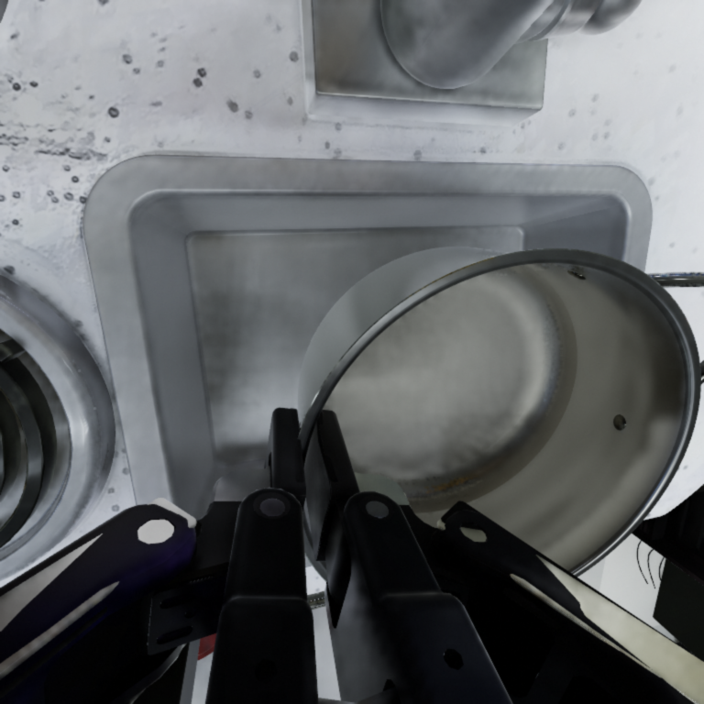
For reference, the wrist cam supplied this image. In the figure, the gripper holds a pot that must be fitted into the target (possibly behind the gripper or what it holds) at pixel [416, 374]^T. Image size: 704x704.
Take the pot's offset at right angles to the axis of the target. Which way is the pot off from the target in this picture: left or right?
right
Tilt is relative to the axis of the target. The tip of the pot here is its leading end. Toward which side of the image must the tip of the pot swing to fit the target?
Left
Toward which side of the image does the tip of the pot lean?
Right
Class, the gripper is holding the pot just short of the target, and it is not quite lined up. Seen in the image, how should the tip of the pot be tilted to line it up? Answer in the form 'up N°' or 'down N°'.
down 8.0°
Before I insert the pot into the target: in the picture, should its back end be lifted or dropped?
Lifted
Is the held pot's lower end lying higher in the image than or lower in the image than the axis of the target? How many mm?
0 mm
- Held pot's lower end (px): x=431, y=381
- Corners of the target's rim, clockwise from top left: x=122, y=193, x=635, y=194, x=595, y=484, x=183, y=566
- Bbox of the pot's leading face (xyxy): [313, 262, 538, 478]
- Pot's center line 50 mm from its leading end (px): x=488, y=448
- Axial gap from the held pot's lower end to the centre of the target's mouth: 12 mm
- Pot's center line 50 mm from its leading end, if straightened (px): x=497, y=429
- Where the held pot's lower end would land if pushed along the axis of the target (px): x=419, y=373
